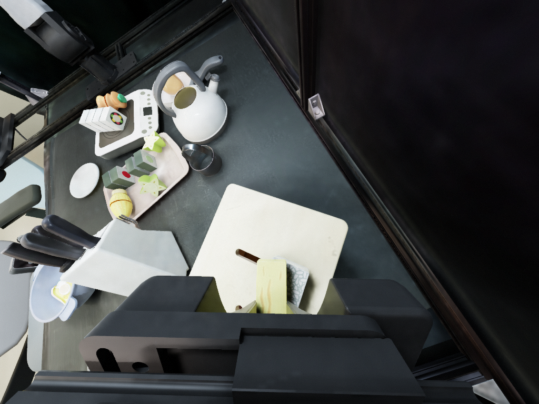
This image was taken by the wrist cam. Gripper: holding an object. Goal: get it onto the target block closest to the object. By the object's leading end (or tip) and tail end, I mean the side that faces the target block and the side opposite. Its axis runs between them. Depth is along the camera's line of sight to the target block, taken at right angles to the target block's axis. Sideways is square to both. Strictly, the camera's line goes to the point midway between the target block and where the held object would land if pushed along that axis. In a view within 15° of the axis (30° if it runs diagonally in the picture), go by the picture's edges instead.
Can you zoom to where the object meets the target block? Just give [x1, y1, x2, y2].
[160, 210, 350, 400]
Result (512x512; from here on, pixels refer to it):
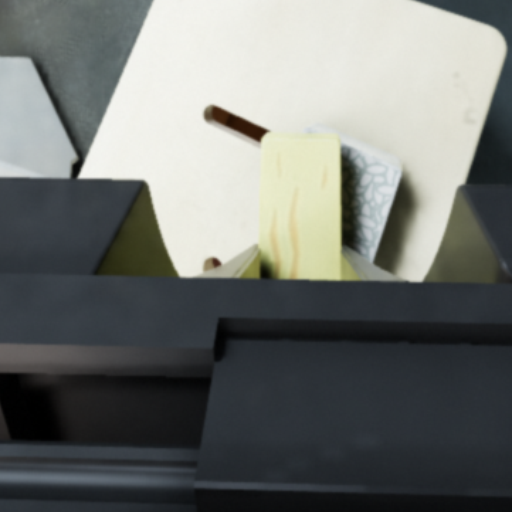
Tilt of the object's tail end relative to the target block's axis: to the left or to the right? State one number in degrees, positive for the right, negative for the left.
10
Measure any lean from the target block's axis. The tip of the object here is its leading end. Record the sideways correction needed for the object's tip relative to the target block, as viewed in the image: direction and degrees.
Right, 10°
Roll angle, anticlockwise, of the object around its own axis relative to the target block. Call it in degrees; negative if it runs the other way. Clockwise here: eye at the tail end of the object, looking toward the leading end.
20
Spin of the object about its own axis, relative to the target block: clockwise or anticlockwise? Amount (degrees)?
20° anticlockwise
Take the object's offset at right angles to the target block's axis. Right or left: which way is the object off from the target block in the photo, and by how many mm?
Left, 3.2 mm
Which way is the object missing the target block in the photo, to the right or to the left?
It's missing it to the left.
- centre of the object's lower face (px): (301, 256)
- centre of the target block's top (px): (315, 250)
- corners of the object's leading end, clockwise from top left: (265, 131), (339, 133), (341, 395), (259, 391)
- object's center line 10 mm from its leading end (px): (299, 270)
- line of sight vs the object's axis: 21°
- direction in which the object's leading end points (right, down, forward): [0.06, 0.20, 0.98]
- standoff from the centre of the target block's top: 6.8 mm
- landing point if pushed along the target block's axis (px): (305, 248)
